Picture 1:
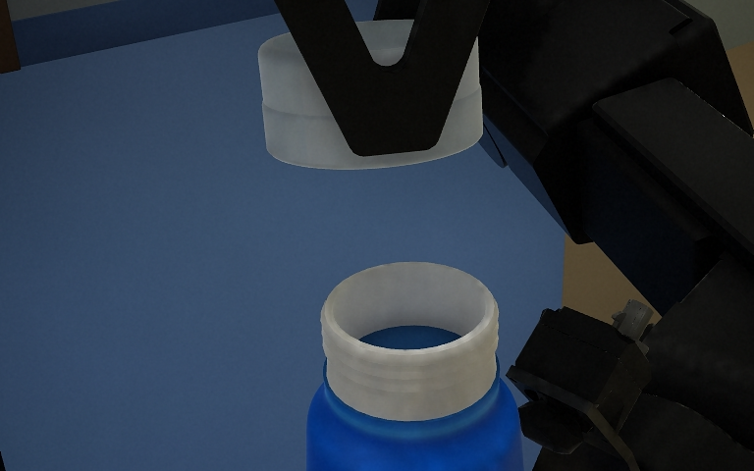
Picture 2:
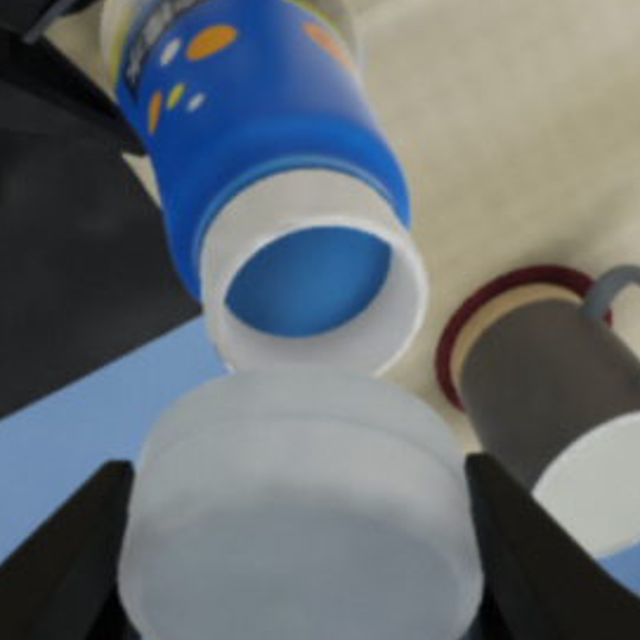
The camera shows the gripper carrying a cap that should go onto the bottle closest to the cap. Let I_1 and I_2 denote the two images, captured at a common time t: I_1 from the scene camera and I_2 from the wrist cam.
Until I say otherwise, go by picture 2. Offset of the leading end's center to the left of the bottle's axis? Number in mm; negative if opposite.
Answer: 9
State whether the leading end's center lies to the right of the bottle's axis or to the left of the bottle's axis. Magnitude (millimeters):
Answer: left, 9 mm
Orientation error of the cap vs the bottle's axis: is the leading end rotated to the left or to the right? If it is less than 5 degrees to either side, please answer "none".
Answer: right
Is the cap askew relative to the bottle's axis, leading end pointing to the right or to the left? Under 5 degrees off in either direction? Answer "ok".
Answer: right
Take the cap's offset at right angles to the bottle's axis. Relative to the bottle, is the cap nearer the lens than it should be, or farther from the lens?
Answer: Farther
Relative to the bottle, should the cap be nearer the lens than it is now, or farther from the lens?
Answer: Nearer
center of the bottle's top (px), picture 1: (409, 305)
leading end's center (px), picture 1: (374, 140)
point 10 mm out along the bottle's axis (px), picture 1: (407, 261)
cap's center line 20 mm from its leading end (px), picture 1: (367, 35)
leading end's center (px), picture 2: (301, 486)
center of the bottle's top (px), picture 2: (320, 312)
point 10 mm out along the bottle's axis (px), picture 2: (333, 350)
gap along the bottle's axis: 32 mm
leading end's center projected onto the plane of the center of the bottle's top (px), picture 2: (265, 342)
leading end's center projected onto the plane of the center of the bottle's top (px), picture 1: (381, 284)
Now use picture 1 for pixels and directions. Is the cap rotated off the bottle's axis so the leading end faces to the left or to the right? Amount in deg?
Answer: right, 1.7 degrees
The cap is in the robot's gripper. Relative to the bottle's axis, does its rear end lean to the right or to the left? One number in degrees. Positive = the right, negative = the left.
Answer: -1.7
